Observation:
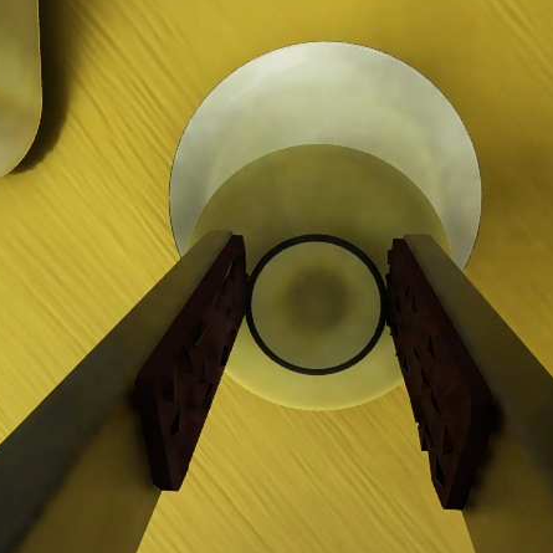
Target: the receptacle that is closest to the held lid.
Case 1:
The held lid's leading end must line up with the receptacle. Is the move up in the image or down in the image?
Up
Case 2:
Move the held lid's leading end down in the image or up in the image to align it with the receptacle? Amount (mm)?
23.3 mm up
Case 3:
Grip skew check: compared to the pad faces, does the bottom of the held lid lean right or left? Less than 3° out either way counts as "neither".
neither
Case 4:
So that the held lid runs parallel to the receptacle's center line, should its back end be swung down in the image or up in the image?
Up
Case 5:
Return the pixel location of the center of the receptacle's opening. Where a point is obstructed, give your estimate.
(323, 198)
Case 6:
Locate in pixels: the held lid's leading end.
(316, 279)
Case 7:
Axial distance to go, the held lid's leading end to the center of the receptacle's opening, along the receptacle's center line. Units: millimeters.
Hard to tell when looking along the axis: probably 0 to 10 mm. A look from the side would help.
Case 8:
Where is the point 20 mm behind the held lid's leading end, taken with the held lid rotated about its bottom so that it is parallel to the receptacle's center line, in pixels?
(317, 288)
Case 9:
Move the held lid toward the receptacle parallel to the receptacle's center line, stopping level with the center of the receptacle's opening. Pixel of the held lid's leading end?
(316, 278)
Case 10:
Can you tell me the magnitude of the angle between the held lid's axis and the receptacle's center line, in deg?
4
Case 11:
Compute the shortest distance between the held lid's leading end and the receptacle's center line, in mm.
23.3
